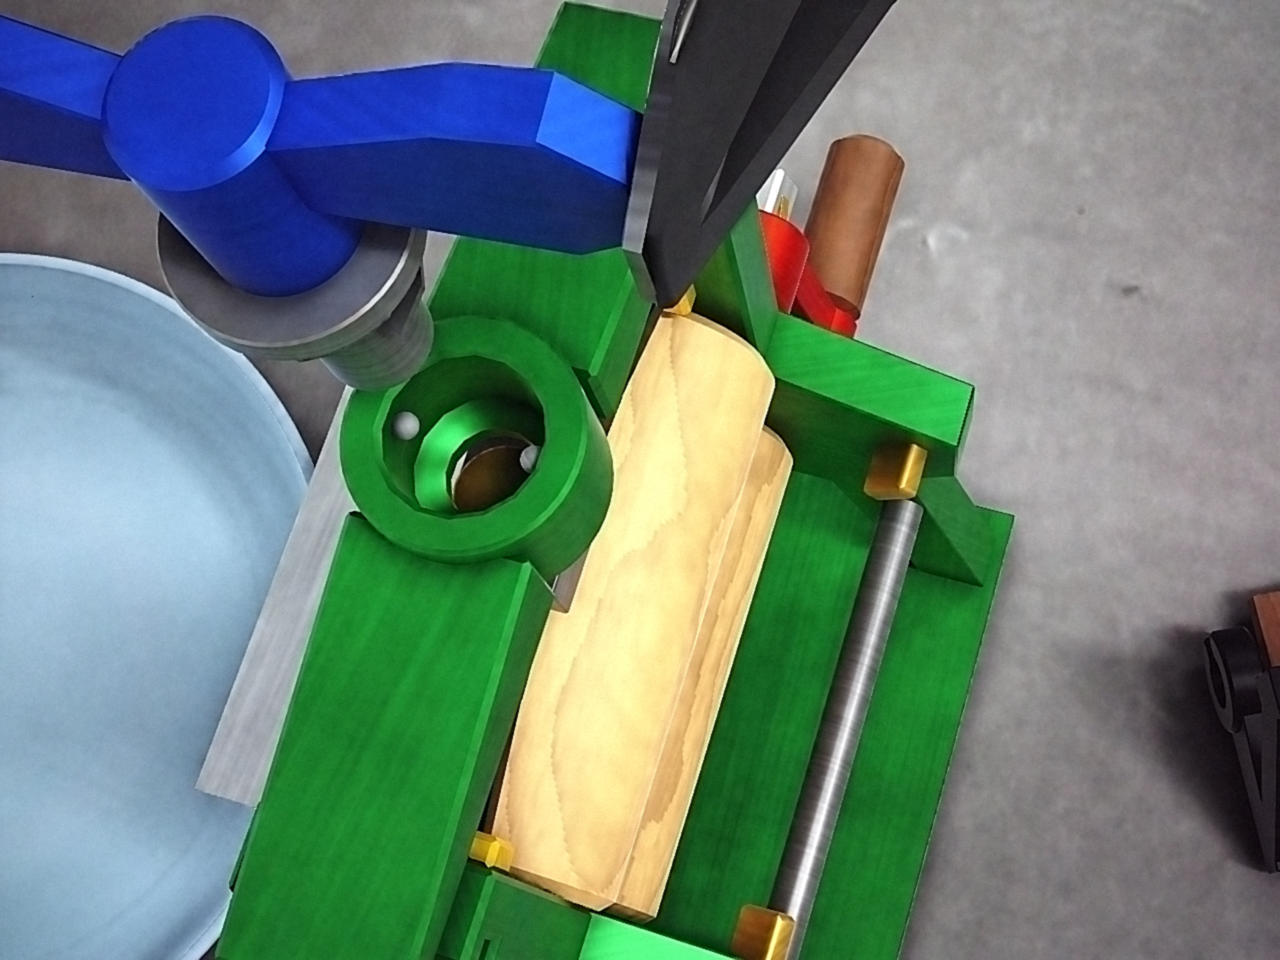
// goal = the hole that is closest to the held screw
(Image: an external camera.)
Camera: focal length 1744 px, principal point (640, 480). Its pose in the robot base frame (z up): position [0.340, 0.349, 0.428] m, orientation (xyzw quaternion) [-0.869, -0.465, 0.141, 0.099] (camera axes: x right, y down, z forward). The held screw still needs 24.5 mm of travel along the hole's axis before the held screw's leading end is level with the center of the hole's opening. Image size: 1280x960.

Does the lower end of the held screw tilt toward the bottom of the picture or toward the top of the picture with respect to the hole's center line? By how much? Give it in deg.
1 degree up

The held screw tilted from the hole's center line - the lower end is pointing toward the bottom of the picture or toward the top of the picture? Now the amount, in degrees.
1 degree up

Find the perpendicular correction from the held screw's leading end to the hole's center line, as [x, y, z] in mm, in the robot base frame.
[2.6, 1.2, 0.0]

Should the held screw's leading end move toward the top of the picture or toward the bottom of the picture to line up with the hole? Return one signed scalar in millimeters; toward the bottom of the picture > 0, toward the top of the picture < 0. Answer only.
1.6

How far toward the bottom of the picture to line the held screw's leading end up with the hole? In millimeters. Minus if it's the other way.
1.6

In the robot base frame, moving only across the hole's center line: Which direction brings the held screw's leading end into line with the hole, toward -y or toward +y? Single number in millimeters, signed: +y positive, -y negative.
1.2

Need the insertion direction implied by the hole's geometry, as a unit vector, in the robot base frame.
[0.00, 0.00, -1.00]

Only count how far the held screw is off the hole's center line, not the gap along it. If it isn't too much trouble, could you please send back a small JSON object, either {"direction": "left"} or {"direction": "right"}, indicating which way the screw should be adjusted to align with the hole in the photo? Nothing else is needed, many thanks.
{"direction": "right"}

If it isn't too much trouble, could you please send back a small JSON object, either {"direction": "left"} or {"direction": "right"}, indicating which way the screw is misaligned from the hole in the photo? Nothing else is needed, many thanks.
{"direction": "left"}

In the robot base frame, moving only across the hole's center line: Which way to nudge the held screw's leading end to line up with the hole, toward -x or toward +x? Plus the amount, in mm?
2.6 mm +x

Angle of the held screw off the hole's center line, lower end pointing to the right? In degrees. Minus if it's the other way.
-1
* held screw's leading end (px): (381, 341)
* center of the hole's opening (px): (461, 432)
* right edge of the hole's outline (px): (546, 427)
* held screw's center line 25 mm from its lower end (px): (304, 243)
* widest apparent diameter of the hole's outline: 172 px
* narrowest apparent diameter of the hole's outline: 155 px
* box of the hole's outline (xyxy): [379, 351, 545, 514]
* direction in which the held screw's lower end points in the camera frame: [0.14, 0.28, 0.95]
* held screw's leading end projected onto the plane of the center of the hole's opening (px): (442, 420)
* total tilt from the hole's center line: 1 degree
